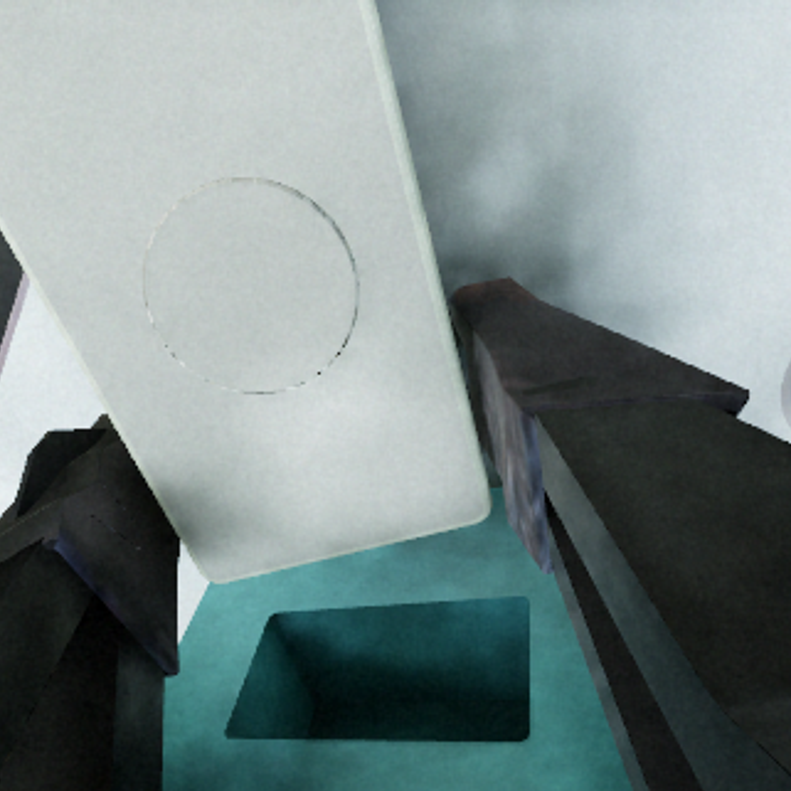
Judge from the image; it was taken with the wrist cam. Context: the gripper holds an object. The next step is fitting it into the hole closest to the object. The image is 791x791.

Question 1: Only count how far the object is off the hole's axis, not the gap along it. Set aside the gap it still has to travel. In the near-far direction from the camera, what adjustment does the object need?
Move it nearer the camera.
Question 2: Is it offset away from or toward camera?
Away
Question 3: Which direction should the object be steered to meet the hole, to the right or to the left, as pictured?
It should be steered to the left.
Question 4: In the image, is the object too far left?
No
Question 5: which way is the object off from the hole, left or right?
right
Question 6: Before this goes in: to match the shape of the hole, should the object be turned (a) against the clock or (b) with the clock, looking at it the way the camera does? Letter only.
b
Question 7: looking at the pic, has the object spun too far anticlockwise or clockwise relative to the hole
anticlockwise
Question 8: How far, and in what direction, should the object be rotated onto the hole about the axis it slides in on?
11 degrees clockwise
